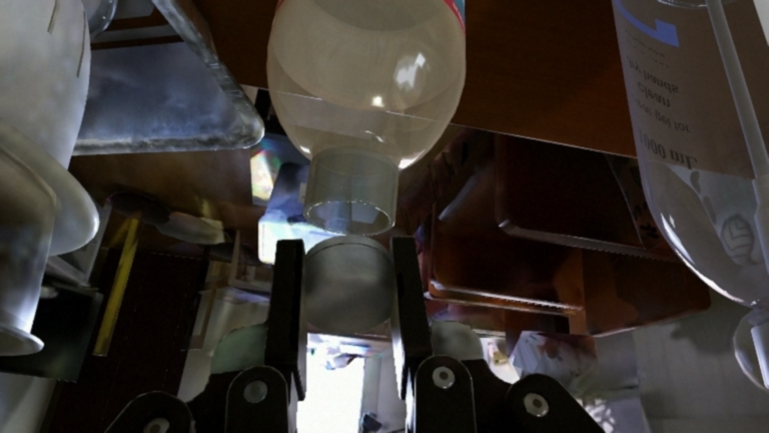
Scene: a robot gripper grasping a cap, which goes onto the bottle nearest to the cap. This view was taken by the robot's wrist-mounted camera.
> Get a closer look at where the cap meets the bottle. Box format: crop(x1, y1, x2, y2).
crop(260, 160, 430, 330)
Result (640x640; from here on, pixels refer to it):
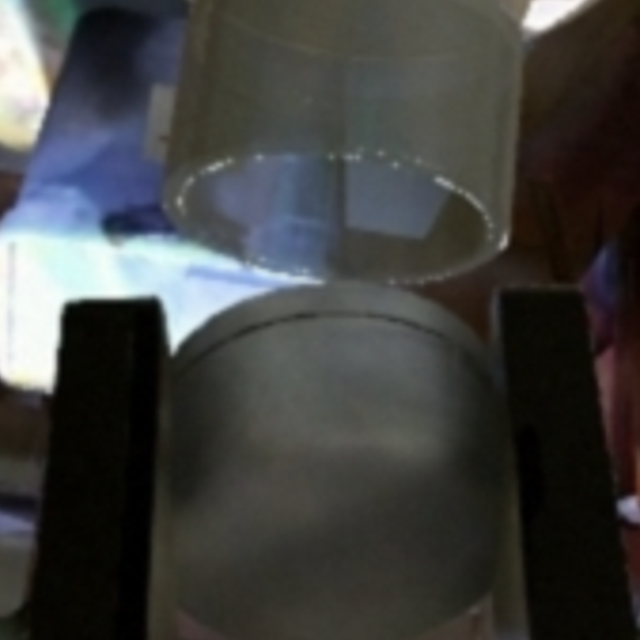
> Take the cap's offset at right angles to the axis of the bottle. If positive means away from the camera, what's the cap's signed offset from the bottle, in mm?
+11 mm
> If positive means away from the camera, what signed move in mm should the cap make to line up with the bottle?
-11 mm
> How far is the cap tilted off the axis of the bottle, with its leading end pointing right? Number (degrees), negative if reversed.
-7
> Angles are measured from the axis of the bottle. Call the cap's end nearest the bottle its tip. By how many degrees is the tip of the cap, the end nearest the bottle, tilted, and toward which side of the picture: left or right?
7° to the left
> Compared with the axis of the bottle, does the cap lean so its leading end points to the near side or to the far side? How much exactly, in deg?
far side, 26°
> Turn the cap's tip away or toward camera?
toward
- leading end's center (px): [328, 401]
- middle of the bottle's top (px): [334, 222]
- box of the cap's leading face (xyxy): [155, 278, 498, 511]
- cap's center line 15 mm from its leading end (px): [336, 555]
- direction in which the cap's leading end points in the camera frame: [-0.10, -0.65, 0.75]
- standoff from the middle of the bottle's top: 10 mm
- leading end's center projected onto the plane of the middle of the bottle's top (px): [342, 277]
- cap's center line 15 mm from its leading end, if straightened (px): [306, 594]
